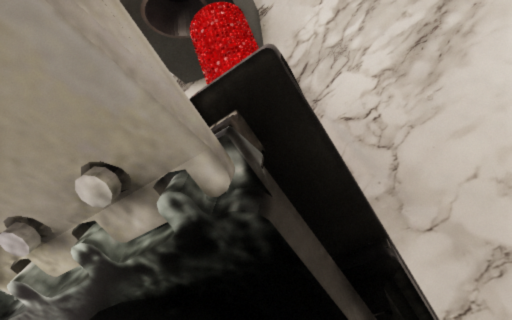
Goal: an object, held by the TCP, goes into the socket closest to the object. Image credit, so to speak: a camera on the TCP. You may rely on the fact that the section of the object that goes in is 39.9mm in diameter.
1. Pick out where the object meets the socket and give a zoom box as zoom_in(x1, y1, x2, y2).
zoom_in(90, 0, 350, 260)
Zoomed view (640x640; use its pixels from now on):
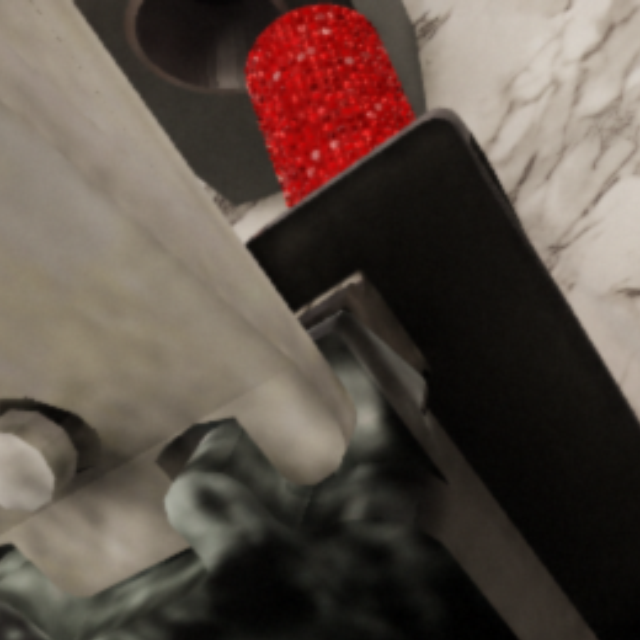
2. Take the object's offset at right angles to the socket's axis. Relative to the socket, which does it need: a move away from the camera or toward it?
away
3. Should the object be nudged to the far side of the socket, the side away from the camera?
Yes
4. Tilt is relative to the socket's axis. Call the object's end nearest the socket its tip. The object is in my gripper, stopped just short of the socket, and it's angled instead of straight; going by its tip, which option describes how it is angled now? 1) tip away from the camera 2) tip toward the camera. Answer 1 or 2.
1
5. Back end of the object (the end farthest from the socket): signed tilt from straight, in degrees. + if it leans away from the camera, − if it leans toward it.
-6°
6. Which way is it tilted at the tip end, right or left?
left
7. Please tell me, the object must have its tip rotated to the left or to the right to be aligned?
To the right.
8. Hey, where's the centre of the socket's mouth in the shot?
(214, 38)
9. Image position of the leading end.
(311, 60)
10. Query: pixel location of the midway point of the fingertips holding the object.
(498, 515)
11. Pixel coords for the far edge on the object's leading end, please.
(313, 109)
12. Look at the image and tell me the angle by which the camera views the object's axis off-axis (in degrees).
47 deg
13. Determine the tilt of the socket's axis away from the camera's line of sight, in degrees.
49 deg
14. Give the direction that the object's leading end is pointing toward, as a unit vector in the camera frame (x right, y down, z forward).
[-0.34, -0.90, 0.29]
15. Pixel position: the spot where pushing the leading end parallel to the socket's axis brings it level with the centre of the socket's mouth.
(308, 24)
